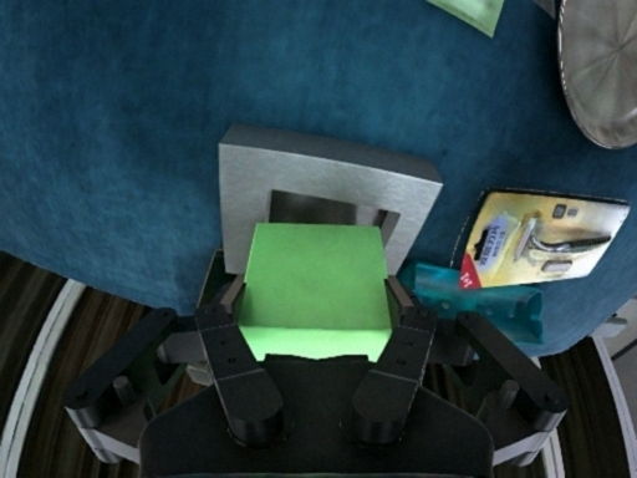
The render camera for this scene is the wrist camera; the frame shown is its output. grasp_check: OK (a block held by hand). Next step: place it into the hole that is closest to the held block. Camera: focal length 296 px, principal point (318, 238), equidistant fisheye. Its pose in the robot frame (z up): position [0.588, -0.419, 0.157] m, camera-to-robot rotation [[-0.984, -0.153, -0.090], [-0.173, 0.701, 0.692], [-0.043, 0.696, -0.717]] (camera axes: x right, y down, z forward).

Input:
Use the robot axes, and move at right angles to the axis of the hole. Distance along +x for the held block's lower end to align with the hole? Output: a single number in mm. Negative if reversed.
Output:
-3.2
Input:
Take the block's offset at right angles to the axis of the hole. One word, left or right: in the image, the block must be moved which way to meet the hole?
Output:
right
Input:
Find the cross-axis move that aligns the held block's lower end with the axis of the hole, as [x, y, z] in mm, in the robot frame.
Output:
[-3.2, -11.0, 0.0]
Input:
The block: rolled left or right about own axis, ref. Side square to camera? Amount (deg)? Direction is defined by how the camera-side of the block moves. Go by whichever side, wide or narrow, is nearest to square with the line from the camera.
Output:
2 deg left
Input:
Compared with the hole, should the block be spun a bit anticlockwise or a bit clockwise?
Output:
clockwise
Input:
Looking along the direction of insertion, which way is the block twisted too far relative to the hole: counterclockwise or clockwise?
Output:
counterclockwise
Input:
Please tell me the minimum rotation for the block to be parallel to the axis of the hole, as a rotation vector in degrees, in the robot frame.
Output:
[2, 0, 0]
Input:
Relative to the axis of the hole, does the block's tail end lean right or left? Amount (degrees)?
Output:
0 deg
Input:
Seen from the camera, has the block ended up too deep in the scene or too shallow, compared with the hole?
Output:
Too deep
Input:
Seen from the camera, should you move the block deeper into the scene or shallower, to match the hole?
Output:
Shallower
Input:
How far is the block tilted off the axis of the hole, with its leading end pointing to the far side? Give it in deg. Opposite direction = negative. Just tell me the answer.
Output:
-2
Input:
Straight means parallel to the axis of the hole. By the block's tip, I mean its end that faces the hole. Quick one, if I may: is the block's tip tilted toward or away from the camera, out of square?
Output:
Toward
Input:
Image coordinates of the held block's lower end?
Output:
(316, 257)
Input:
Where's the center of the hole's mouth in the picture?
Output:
(325, 242)
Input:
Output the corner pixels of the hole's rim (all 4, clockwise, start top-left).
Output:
(266, 188), (402, 211), (368, 282), (261, 267)
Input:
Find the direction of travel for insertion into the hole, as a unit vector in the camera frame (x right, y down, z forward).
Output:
[0.04, -0.70, 0.72]
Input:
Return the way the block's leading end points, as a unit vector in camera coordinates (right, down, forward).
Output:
[0.04, -0.72, 0.70]
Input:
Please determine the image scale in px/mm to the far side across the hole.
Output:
1.1
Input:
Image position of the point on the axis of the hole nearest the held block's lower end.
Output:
(324, 246)
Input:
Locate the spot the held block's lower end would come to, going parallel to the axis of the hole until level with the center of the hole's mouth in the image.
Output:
(316, 253)
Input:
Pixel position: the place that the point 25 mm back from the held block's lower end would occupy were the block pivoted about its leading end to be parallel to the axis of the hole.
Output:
(314, 289)
